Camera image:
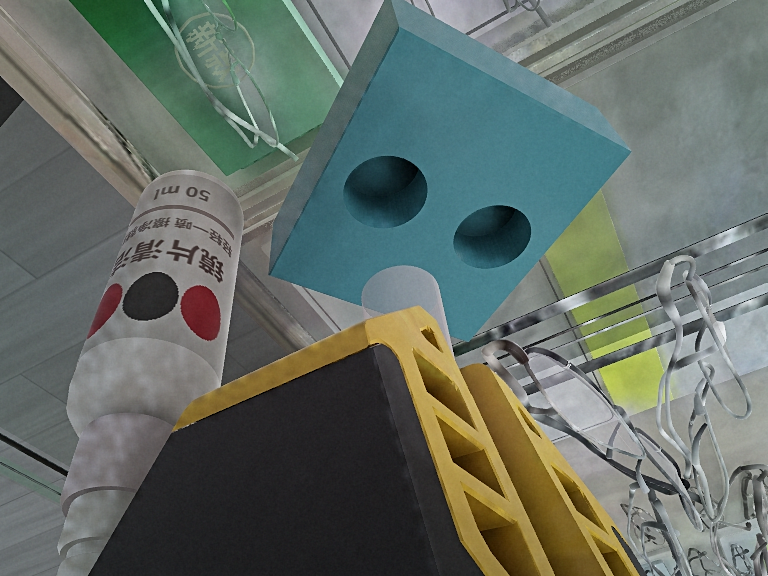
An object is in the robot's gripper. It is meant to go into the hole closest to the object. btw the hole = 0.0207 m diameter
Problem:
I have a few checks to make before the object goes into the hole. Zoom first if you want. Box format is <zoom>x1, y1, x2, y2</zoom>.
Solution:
<zoom>210, 120, 470, 380</zoom>
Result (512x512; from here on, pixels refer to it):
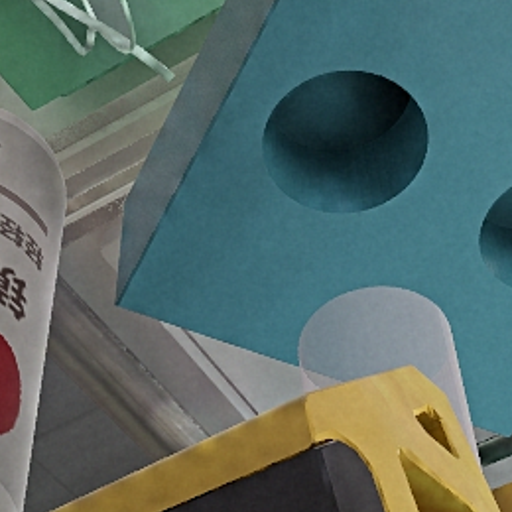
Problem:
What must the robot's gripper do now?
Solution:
Move the object 4.4 mm towards the camera. Then push it straight in.
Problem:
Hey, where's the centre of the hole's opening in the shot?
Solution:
(345, 145)
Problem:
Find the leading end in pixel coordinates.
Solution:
(375, 346)
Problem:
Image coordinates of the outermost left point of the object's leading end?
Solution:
(299, 358)
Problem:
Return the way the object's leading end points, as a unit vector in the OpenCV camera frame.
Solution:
[-0.09, -0.65, 0.75]
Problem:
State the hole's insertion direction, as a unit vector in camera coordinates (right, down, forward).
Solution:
[-0.08, -0.66, 0.75]
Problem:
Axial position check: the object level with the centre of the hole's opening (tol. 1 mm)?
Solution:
No
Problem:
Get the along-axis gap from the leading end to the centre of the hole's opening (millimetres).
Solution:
32.7 mm
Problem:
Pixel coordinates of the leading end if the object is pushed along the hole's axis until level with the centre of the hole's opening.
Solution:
(348, 174)
